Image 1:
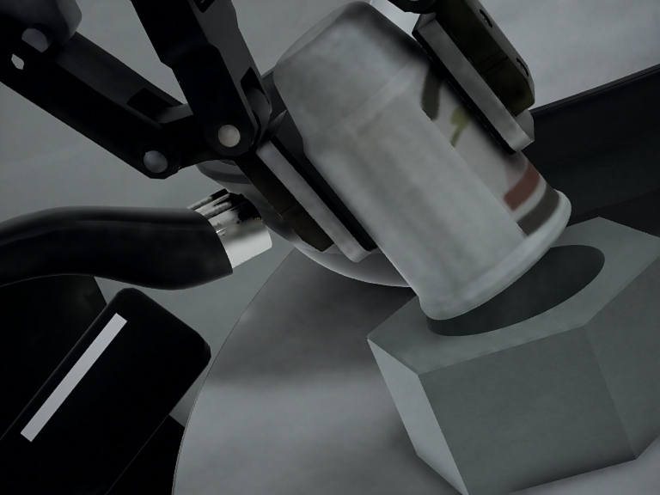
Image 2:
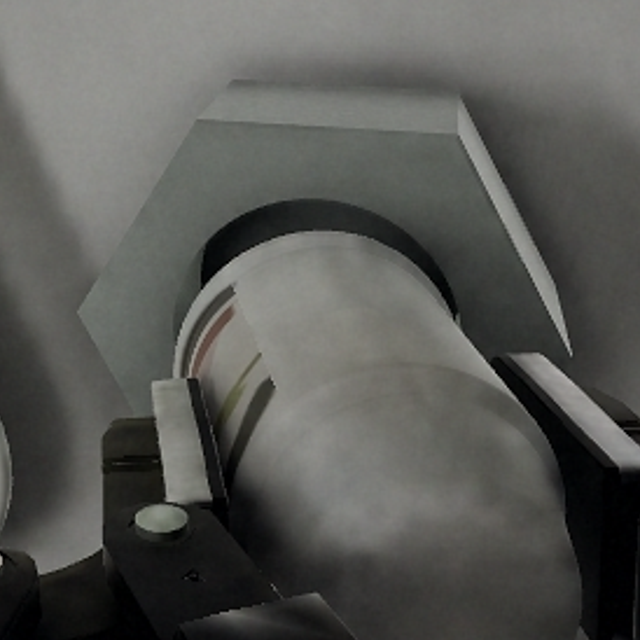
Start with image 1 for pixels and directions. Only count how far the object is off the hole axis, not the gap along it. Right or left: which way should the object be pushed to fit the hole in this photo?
It should be pushed to the right.
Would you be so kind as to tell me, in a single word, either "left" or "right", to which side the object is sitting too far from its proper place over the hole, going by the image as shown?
left
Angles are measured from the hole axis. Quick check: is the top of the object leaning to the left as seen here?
Yes.
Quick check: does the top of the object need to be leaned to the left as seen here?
No.
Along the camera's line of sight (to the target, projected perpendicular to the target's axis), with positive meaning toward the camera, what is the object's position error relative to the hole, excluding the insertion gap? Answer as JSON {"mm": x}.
{"mm": -1.9}
